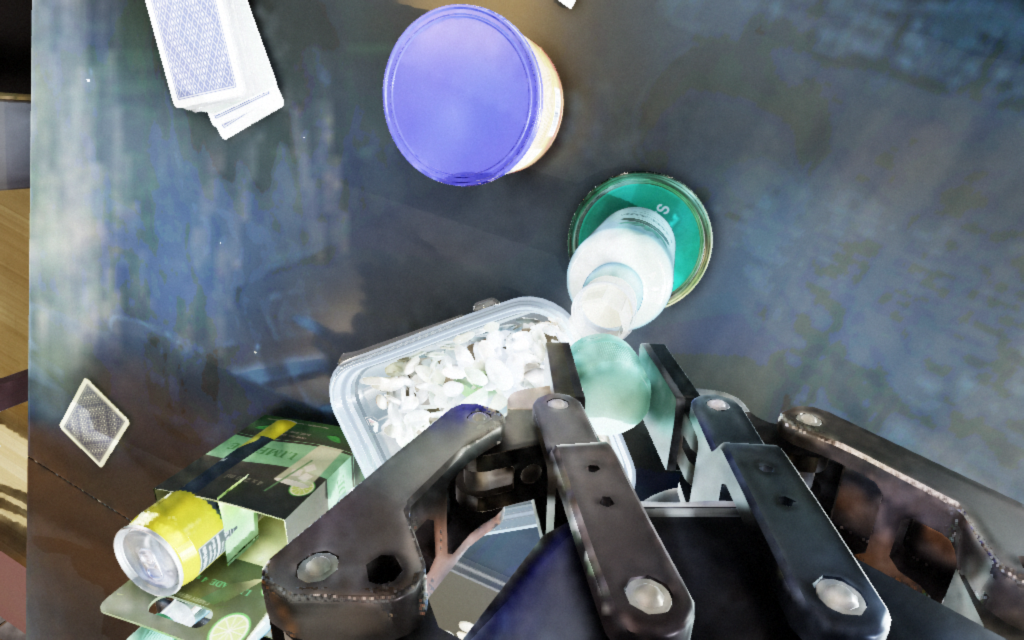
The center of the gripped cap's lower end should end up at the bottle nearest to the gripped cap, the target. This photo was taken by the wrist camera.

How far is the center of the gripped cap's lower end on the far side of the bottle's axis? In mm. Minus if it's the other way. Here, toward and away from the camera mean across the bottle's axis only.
8.0
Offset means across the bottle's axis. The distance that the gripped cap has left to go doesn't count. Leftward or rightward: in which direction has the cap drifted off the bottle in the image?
Rightward
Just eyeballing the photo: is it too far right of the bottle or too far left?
It's too far right.
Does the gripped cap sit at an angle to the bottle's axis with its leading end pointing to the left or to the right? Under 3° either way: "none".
left
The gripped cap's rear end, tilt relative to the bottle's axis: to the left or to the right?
right
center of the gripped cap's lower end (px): (598, 368)
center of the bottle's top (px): (597, 326)
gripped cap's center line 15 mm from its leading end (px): (606, 390)
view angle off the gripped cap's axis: 28°
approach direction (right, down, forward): [0.29, -0.30, 0.91]
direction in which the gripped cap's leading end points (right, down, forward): [-0.01, -0.37, 0.93]
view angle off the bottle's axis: 20°
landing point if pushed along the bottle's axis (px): (604, 352)
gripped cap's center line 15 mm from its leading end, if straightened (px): (591, 387)
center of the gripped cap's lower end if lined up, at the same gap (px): (590, 340)
